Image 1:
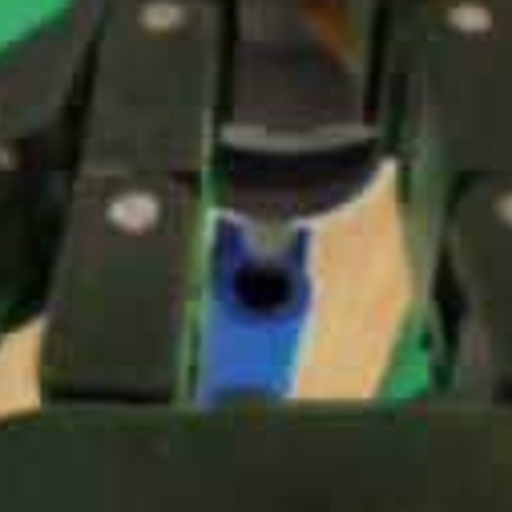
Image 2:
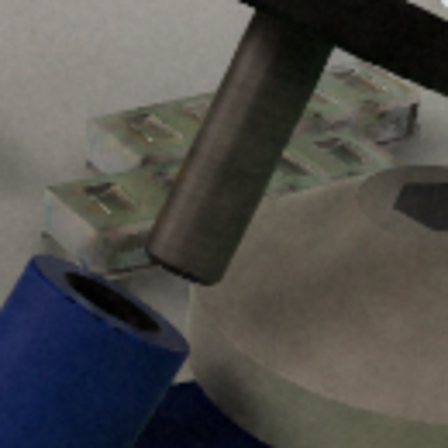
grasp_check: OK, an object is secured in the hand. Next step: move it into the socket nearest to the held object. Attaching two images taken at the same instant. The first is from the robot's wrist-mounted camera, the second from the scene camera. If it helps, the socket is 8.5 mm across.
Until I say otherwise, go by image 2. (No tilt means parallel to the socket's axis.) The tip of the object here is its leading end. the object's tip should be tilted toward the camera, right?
no

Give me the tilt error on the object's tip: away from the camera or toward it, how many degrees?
Toward the camera, 3°

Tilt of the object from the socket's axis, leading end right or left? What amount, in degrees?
5° right

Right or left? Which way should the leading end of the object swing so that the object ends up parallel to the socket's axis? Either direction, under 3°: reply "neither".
Left

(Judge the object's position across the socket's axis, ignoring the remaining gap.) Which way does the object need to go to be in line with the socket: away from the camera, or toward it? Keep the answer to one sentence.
It needs to go toward the camera.
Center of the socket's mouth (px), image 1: (261,286)
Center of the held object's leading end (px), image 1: (267,243)
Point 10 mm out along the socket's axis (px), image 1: (270,247)
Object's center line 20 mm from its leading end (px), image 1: (273,159)
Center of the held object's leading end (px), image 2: (178,270)
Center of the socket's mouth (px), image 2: (112,304)
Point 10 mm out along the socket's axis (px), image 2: (166,210)
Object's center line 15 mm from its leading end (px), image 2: (249,123)
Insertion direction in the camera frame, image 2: [-0.49, 0.84, 0.23]
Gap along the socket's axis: 5.1 mm
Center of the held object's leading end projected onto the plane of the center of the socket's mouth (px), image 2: (151,317)
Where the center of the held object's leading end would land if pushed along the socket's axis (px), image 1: (262,262)

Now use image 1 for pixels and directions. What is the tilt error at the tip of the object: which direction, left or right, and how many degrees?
Right, 5°
